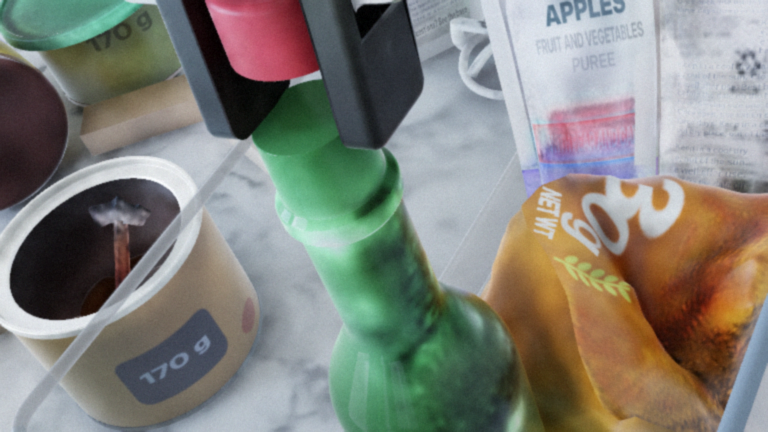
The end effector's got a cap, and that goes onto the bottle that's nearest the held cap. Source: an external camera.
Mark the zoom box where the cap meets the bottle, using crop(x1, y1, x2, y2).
crop(130, 0, 440, 310)
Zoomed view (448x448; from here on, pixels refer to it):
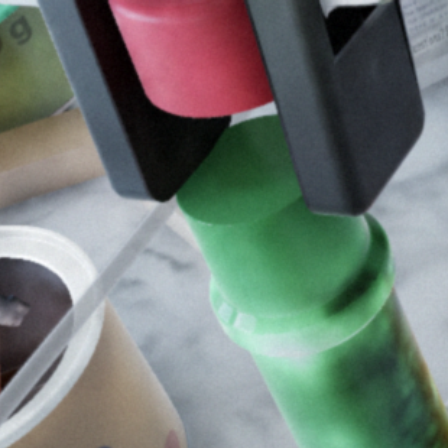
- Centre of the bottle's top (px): (252, 167)
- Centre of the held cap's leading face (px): (240, 59)
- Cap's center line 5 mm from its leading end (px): (228, 23)
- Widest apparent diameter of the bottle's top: 166 px
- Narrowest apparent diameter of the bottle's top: 98 px
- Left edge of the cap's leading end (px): (145, 93)
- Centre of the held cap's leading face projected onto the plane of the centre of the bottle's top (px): (282, 157)
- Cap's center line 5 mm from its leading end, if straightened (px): (225, 25)

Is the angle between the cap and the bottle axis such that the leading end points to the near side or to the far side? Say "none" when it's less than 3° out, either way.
none

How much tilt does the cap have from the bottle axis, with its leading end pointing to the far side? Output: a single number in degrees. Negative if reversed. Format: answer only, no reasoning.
-2

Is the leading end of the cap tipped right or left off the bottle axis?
Left

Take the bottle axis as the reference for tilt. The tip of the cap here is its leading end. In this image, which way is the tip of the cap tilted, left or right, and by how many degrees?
Left, 4 degrees
